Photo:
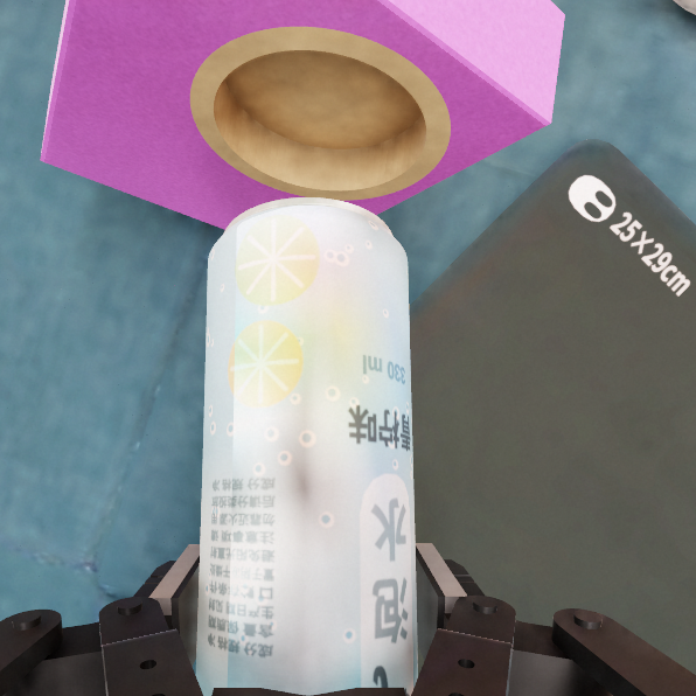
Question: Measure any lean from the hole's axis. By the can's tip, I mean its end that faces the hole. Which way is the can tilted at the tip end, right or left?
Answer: Left
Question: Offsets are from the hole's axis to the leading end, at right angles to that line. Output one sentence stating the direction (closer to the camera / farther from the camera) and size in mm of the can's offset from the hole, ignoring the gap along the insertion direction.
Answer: The can is 2.9 mm closer to the camera.
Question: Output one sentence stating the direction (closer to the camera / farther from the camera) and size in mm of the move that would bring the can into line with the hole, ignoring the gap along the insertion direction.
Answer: Move it 2.9 mm farther from the camera.
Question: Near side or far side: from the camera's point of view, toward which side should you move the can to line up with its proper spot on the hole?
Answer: Far side
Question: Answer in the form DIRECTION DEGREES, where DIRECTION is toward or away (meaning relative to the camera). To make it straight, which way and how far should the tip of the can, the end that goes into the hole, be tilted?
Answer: toward 7
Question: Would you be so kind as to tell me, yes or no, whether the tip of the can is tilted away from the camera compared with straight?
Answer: Yes
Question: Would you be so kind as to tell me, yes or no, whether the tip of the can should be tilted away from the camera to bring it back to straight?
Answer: No
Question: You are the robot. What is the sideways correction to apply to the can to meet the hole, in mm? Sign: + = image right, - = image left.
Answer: -1.1 mm
